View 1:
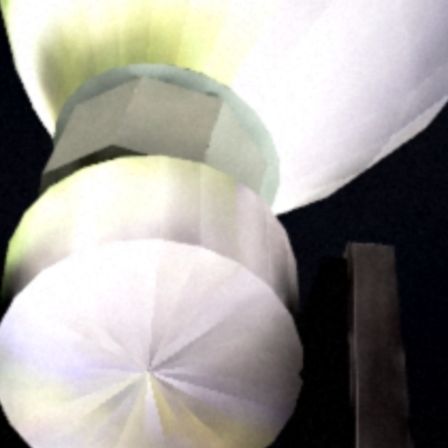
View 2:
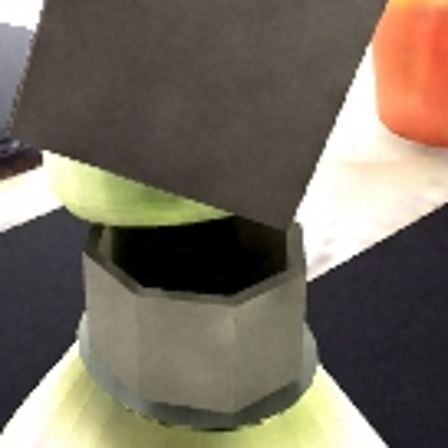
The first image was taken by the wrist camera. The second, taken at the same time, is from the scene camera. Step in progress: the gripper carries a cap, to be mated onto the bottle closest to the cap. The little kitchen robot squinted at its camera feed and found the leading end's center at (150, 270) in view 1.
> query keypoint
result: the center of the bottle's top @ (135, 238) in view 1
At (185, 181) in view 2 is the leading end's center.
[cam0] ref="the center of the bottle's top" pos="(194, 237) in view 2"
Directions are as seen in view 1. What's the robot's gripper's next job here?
Tilt the cap's tail end 10° left and 12° away from the camera, pivoting on its leading end. Move the cap 3 mm left and 1 mm away from the camera. Then guide it straight on.
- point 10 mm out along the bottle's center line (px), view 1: (110, 302)
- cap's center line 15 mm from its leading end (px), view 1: (148, 362)
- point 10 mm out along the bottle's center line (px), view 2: (194, 153)
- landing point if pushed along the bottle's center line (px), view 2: (186, 223)
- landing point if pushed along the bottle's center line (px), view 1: (162, 238)
